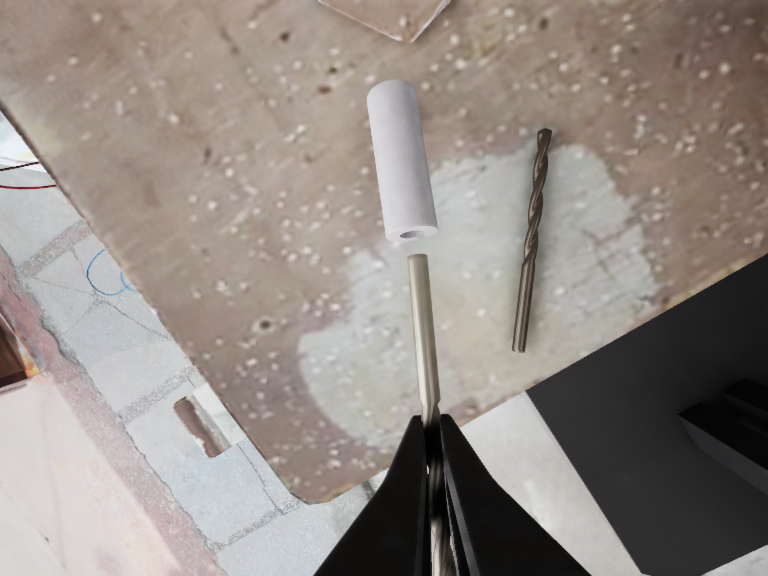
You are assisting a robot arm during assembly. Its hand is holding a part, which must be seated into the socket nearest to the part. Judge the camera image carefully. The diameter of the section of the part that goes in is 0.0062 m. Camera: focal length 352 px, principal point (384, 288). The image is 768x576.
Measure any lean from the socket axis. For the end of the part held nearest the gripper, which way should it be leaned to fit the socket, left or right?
right
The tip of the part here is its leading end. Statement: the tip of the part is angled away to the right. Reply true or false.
true
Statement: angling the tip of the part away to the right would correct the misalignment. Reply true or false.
false
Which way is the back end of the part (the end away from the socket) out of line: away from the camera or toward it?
Toward it
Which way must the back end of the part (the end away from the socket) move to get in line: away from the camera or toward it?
Away from the camera
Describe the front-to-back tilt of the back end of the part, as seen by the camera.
Leaning toward the camera
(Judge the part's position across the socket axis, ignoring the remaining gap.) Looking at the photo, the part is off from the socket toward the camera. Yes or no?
No
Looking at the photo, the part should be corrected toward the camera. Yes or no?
Yes
